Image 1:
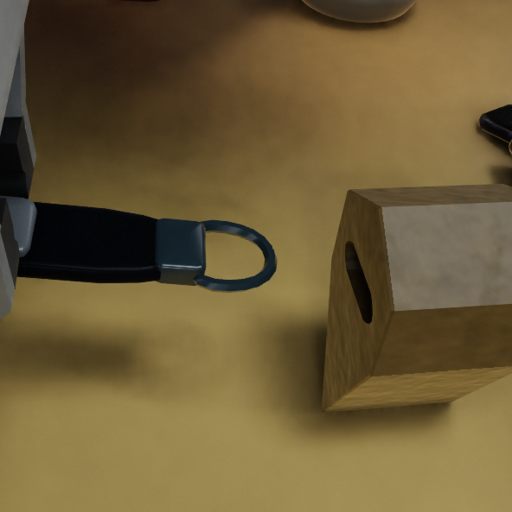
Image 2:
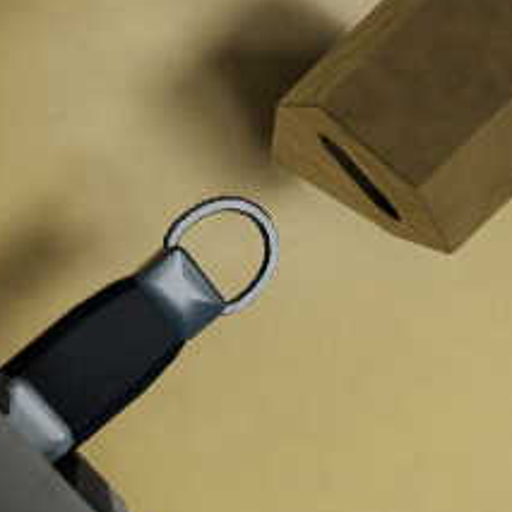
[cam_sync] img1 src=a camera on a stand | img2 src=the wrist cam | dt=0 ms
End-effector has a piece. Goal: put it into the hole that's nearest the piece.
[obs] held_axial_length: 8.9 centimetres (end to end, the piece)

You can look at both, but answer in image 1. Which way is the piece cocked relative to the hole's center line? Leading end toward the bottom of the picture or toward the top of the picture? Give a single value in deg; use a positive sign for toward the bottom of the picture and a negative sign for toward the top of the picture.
8

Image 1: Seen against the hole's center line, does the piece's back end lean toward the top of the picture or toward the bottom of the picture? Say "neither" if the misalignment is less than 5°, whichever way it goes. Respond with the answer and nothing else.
Up
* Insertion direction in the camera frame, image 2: [0.71, -0.70, -0.06]
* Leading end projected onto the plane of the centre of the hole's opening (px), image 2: [336, 150]
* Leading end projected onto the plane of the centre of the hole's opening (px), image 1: [350, 256]

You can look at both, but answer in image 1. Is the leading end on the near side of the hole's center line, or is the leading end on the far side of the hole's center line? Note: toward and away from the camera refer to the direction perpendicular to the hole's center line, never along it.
Far side
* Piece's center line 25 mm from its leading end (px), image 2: [162, 305]
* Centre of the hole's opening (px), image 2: [359, 177]
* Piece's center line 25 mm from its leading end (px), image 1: [161, 250]
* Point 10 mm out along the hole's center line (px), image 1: [312, 283]
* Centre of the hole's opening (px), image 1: [358, 281]
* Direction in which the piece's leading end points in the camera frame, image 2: [0.77, -0.64, 0.05]
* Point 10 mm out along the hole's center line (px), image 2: [319, 216]
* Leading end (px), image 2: [269, 215]
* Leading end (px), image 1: [277, 260]

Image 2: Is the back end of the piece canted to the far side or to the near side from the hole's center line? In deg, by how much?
7° to the near side

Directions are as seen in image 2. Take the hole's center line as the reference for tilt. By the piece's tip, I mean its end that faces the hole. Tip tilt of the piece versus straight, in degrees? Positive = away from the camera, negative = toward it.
+7°
